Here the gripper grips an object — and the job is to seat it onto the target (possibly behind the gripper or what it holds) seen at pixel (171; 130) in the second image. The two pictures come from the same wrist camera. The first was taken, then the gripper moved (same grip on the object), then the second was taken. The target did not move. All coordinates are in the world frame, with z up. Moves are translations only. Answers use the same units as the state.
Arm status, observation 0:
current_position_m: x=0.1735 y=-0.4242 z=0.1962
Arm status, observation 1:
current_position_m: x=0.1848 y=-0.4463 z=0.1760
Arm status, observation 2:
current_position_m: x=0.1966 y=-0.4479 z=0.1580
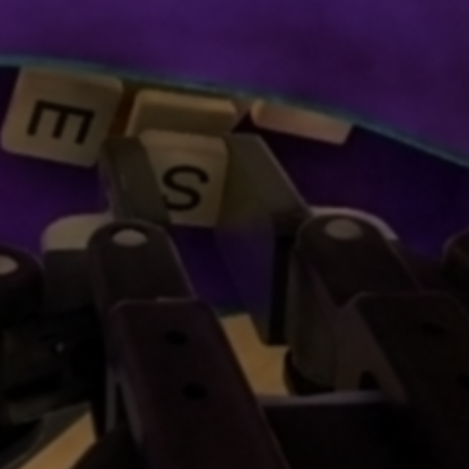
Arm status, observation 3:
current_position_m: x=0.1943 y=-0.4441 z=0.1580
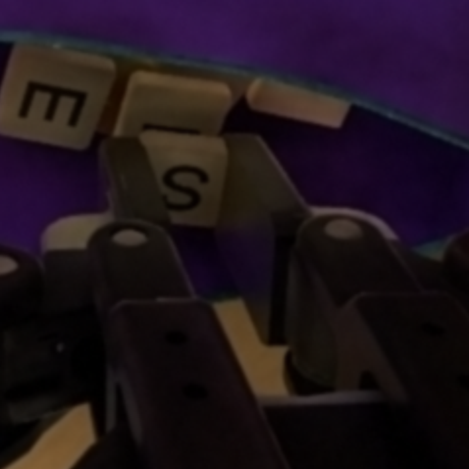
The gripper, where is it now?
x=0.1943 y=-0.4441 z=0.1580
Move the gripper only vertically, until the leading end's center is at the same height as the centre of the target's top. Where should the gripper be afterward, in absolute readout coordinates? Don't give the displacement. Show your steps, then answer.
Now at x=0.1943 y=-0.4441 z=0.1580
Move by x=0.0000 y=0.0000 z=-0.0053
x: 0.1943 + 0.0000 = 0.1943
y: -0.4441 + 0.0000 = -0.4441
z: 0.1580 - 0.0053 = 0.1527
Answer: x=0.1943 y=-0.4441 z=0.1527
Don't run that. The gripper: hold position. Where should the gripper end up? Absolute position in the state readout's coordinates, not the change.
x=0.1943 y=-0.4441 z=0.1580
